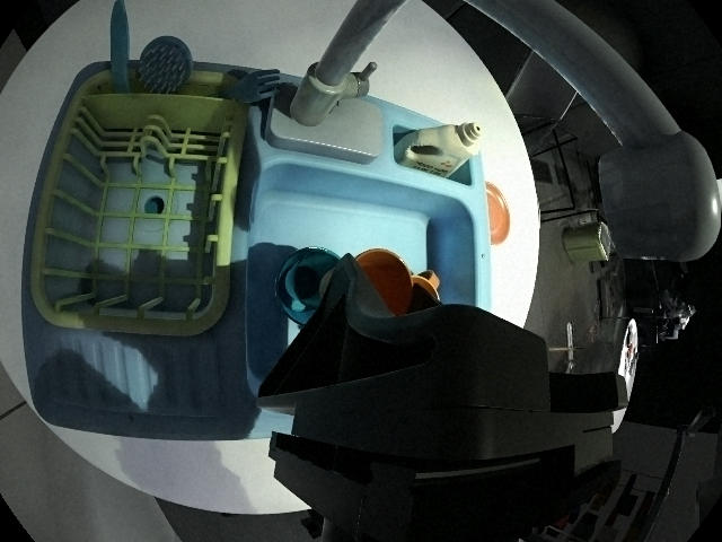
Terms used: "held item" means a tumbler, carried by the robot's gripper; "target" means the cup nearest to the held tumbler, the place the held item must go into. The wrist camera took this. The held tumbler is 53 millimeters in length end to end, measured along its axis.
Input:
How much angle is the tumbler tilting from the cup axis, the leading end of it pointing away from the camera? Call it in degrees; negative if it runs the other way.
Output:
-1
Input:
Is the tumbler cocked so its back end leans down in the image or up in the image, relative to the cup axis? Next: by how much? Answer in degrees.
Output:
1° up
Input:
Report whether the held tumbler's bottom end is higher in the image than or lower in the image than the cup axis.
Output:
lower
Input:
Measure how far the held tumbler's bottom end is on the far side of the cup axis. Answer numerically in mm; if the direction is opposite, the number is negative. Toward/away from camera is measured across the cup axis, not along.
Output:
10
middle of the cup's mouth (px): (322, 280)
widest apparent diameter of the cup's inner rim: 56 px
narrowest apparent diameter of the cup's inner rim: 53 px
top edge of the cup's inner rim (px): (321, 252)
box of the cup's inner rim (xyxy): [295, 252, 347, 308]
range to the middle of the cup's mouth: 19.7 cm
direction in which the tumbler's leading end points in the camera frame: [-0.45, 0.07, 0.89]
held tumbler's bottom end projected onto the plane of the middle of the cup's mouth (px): (336, 290)
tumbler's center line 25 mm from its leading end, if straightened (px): (356, 290)
